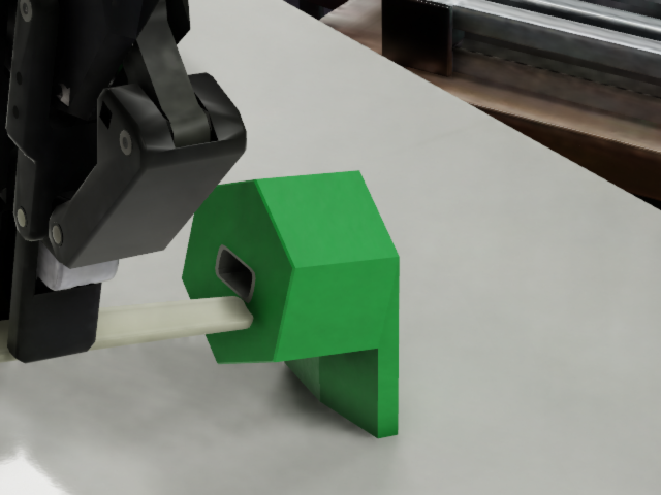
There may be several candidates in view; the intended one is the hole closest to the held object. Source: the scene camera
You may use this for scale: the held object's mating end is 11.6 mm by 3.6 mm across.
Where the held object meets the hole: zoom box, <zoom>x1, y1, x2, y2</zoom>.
<zoom>80, 190, 290, 400</zoom>
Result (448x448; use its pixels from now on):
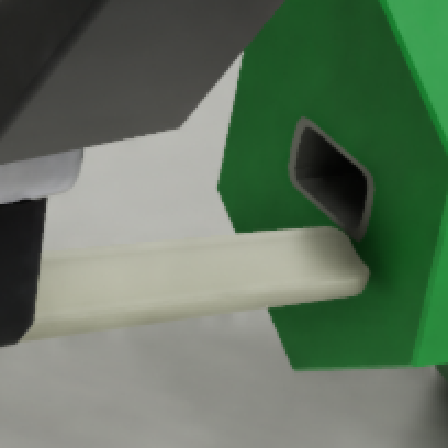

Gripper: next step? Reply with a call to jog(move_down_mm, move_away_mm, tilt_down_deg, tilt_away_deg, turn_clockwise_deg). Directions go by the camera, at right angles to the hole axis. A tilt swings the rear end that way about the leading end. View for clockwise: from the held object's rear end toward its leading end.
jog(-10.5, 4.6, 0, -1, -16)

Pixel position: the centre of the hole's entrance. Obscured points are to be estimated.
[330, 178]

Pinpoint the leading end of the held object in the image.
[355, 259]

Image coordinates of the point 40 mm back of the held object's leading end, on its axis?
[77, 290]

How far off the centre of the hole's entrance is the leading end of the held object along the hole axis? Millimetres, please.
0.6 mm

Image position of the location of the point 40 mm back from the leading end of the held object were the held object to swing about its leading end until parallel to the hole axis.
[81, 292]
